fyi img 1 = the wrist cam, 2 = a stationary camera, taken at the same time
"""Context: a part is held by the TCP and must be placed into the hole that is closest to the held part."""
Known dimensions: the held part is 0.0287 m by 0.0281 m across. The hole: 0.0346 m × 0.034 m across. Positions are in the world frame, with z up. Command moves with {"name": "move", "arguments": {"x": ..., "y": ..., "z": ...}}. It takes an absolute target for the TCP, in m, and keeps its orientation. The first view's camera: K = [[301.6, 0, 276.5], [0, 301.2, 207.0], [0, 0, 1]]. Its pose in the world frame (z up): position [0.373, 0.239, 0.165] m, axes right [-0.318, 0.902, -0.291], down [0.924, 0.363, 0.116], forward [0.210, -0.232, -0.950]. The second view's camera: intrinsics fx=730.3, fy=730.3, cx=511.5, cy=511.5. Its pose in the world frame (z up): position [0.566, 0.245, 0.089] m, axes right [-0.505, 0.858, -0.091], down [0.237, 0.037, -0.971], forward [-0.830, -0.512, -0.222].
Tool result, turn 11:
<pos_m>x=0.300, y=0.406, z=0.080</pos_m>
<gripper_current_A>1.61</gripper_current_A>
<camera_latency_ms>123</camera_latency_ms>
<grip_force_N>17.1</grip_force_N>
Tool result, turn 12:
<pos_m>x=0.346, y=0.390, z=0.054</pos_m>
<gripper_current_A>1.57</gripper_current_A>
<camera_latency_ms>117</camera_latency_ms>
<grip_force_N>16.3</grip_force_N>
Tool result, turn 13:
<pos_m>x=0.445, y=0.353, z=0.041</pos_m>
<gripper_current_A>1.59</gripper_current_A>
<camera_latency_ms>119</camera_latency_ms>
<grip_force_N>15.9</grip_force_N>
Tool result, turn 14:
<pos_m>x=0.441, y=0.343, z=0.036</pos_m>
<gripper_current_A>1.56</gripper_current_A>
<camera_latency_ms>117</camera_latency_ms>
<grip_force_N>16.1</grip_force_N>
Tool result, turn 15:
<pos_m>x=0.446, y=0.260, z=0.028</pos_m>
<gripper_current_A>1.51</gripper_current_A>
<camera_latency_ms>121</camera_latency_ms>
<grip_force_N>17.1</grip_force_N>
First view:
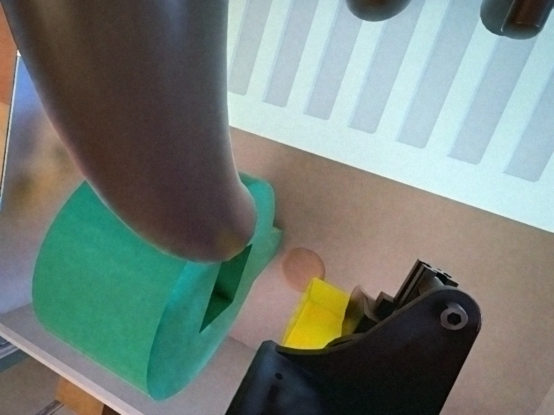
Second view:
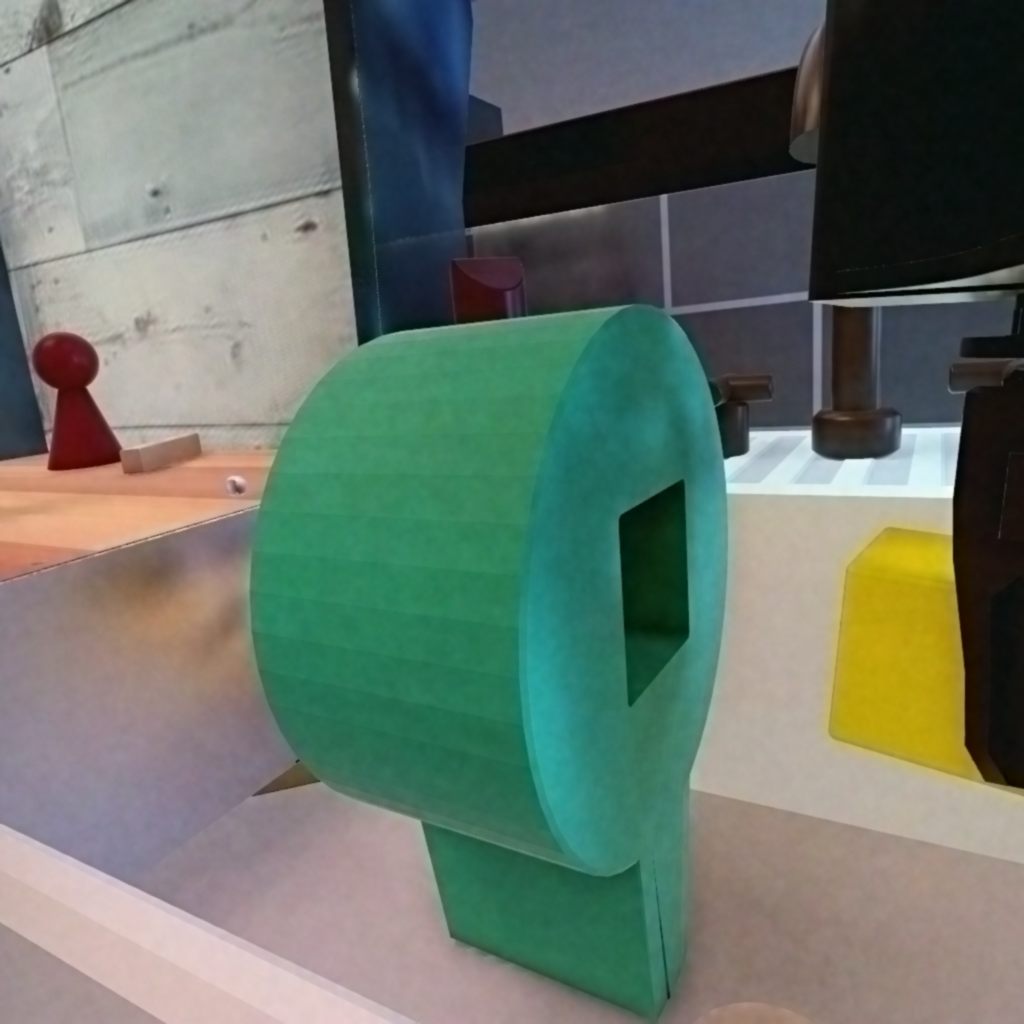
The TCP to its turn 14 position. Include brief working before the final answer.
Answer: Now at x=0.446, y=0.260, z=0.028
Move by x=-0.005, y=0.083, z=0.008
x: 0.446 - 0.005 = 0.441
y: 0.260 + 0.083 = 0.343
z: 0.028 + 0.008 = 0.036
Final answer: {"name": "move", "arguments": {"x": 0.441, "y": 0.343, "z": 0.036}}
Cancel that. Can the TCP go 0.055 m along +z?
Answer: {"name": "move", "arguments": {"x": 0.446, "y": 0.260, "z": 0.083}}
